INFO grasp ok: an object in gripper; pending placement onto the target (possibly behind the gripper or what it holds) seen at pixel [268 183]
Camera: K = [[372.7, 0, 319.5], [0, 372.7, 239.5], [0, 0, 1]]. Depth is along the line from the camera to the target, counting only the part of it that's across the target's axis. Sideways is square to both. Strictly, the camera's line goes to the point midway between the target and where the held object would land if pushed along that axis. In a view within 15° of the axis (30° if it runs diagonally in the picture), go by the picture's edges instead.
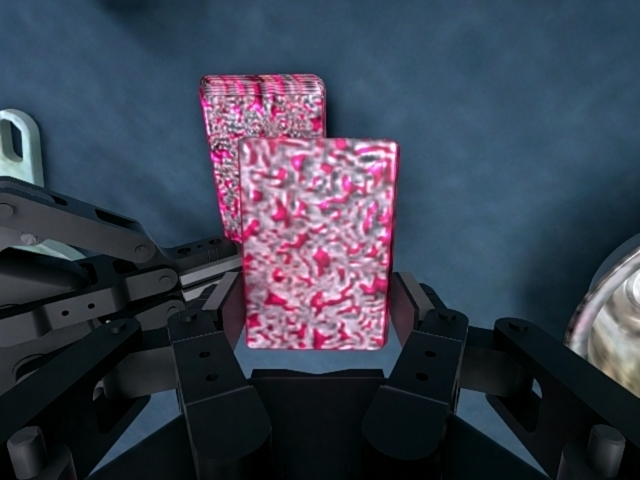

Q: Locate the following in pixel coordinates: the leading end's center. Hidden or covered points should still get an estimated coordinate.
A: (320, 251)
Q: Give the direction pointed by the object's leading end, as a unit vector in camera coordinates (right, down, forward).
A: [0.00, -0.28, 0.96]
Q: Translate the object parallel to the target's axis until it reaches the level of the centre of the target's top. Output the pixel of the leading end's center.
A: (333, 207)
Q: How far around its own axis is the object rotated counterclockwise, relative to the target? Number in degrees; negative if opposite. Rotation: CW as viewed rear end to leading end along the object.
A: -1.1
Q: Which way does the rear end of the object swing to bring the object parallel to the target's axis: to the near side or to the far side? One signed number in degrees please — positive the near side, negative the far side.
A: -14.9
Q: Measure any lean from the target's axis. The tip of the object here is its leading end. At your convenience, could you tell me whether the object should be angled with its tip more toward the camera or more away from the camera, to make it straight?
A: Toward
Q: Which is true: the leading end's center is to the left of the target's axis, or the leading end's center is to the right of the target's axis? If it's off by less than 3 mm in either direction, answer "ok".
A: right
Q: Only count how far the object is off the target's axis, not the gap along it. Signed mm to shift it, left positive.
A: 35 mm
